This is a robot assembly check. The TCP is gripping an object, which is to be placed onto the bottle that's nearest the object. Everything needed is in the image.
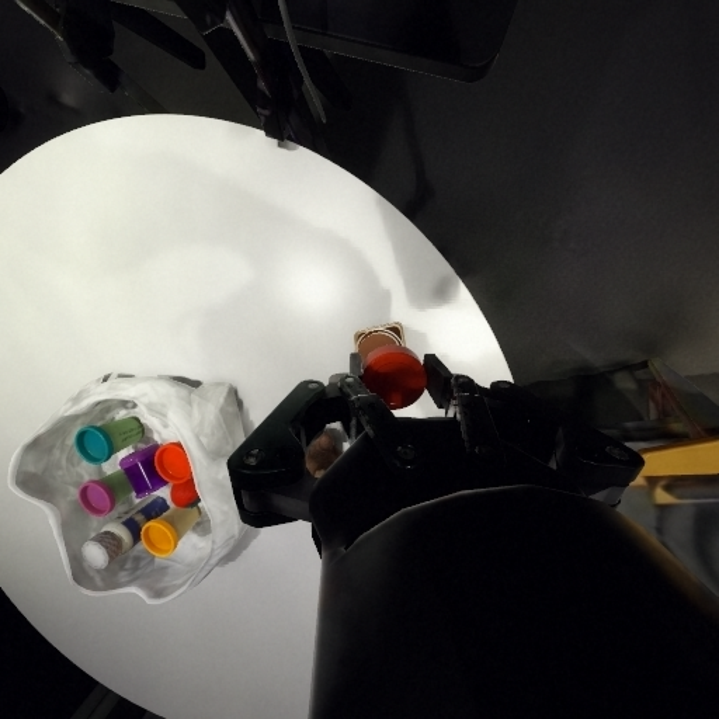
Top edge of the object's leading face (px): [393, 344]

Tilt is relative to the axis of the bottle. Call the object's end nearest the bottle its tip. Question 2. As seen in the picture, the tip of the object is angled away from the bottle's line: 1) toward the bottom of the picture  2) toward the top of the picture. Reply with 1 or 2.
2

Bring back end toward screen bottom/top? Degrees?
Toward screen top, 15°
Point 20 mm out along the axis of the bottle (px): [376, 359]
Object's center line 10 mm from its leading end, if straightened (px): [391, 376]

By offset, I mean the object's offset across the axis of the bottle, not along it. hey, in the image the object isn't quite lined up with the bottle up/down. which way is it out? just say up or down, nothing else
down

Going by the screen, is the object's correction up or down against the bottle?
The correction is up on the screen.
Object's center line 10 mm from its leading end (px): [393, 380]
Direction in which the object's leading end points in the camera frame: [-0.02, -0.41, 0.91]
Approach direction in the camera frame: [0.15, -0.16, 0.98]

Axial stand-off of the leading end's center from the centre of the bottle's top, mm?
Unclear when looking along the axis: about 0 to 15 mm. A look from the side would settle it.
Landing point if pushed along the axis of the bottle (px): [391, 370]
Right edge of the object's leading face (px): [422, 371]
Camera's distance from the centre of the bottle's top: 18.8 cm
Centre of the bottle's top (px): [378, 354]
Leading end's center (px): [391, 373]

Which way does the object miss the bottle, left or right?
right
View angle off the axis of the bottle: 9°
